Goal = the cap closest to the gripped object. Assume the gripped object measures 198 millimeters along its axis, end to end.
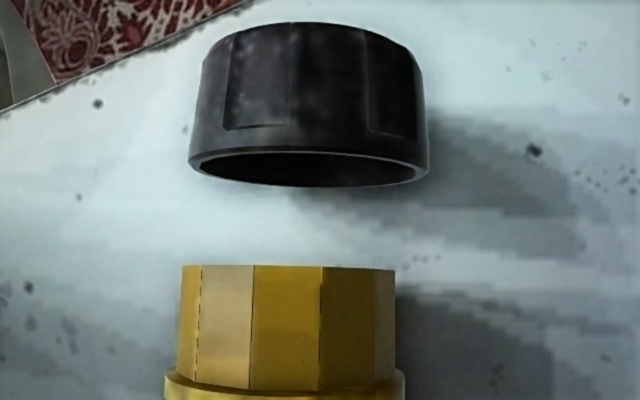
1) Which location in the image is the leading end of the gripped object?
[290, 268]

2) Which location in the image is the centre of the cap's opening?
[308, 173]

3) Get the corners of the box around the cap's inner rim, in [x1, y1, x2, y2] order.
[201, 152, 417, 187]

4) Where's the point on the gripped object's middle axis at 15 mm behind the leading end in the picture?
[288, 337]

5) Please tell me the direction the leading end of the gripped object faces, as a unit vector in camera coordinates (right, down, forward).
[0.02, -0.99, 0.16]

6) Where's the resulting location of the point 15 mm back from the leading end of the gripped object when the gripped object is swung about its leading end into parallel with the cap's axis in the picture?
[287, 337]

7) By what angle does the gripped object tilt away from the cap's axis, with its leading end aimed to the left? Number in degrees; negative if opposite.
+0.3

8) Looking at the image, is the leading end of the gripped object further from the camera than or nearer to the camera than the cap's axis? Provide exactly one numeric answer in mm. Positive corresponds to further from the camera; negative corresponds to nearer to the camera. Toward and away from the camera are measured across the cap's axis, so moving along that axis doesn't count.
+2.5

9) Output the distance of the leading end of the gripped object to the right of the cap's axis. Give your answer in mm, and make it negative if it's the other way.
-3.5

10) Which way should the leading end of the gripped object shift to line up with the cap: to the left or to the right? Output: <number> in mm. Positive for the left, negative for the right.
-3.5

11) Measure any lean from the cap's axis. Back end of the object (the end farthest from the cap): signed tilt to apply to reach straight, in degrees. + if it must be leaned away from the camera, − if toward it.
3.4°

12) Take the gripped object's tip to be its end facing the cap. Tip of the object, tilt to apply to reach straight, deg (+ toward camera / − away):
3.4°

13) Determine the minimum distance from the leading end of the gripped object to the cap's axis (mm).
4.3
